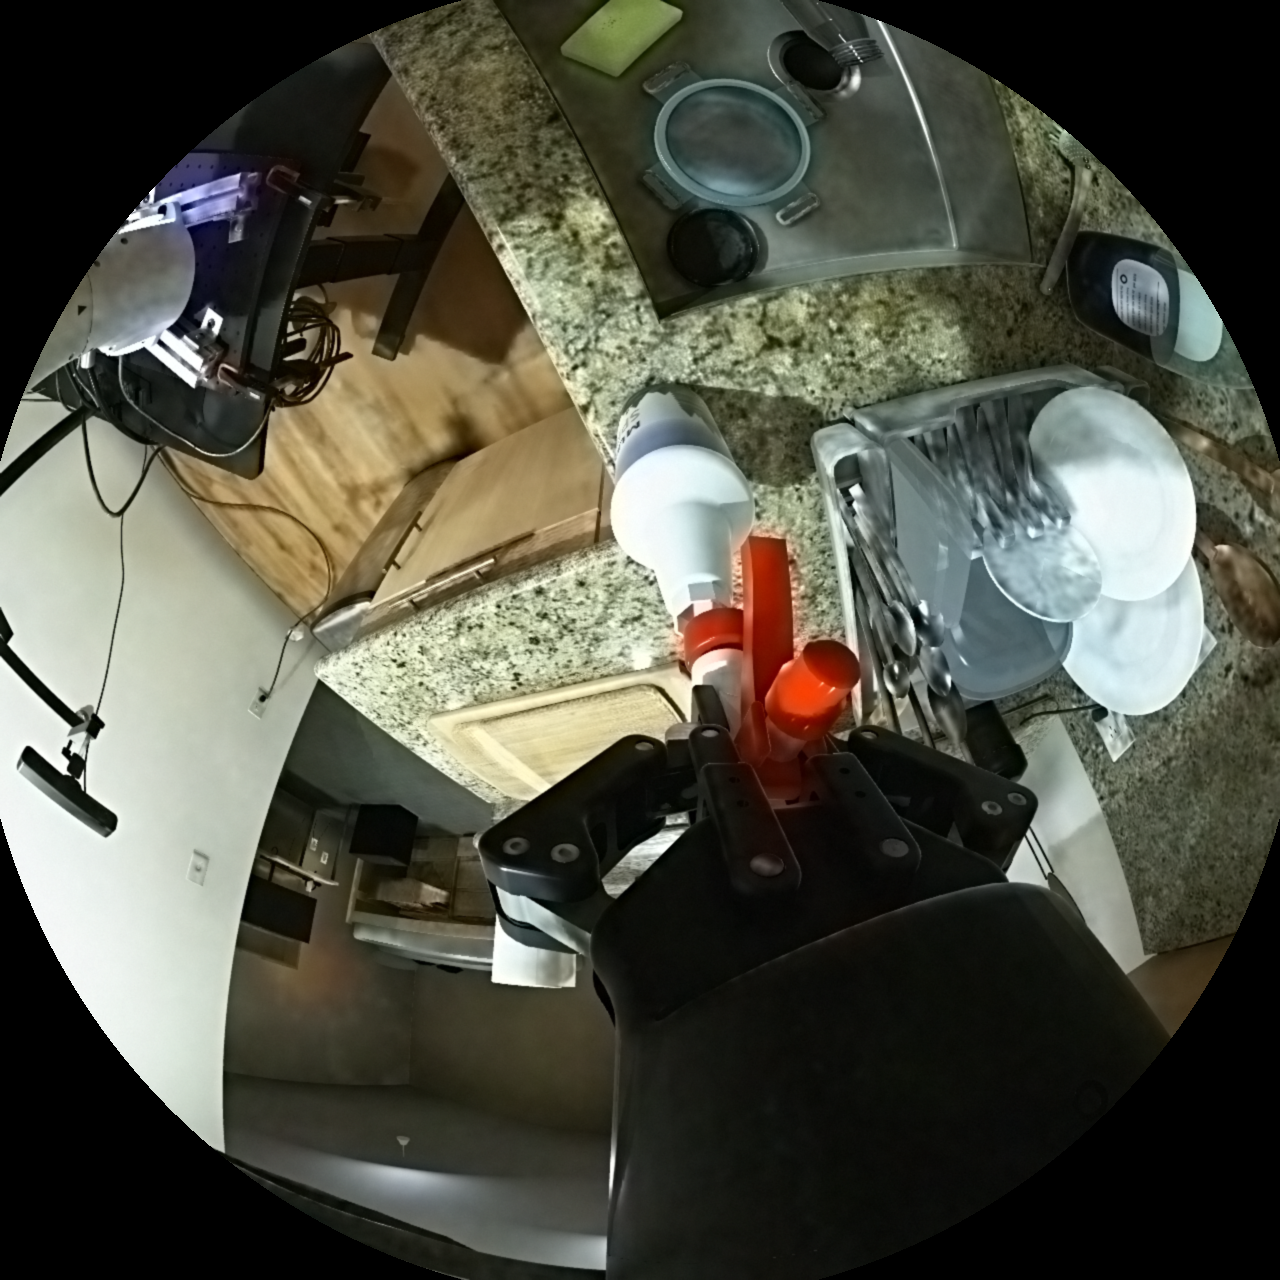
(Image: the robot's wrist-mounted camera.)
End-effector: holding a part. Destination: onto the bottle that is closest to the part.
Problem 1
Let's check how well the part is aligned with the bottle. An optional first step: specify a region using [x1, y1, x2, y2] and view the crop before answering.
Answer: [620, 560, 830, 770]
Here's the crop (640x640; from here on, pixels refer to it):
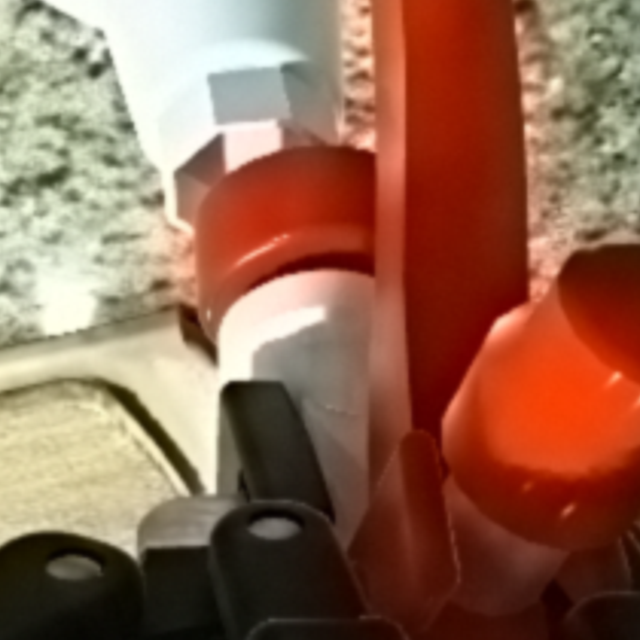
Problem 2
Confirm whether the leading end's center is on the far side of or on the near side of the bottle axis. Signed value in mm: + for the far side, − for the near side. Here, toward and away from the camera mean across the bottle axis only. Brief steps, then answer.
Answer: Leading end at [310, 227], bottle at [254, 187]
Gap along the axis ≈ 9.9 mm
Pushed straight on, it lands at [300, 177]
Its miss has a component of 1.6 px to the near side
Scale that way ≈ 4.88 px/mm
Offset = 1.6 / 4.88 = 0.3 mm
Final answer: -0.3
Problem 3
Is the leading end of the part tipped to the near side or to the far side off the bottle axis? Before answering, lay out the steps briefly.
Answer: If it were straight, the part would be seen about 48° from end-on
It's seen about 50° from end-on
Its back end leans 50 - 48 = 2° to the far side, so its leading end points to the near side
Final answer: Near side
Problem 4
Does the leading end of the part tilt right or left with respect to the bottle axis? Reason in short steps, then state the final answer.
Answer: Leading end at [310, 227]
50 mm back along its center line: [349, 550]
If it were straight, that would be at [370, 538]
The difference has a component of 22.3 px left
At about 8.5 px/mm, that's 22.3 / 8.5 = 2.6 mm
Its back end leans asin(2.6 / 50) = 3° that way, so its leading end points right
Final answer: Right
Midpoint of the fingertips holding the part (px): [332, 451]
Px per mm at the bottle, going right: 6.9
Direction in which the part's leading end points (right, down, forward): [0.01, -0.77, 0.64]
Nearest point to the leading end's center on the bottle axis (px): [262, 237]
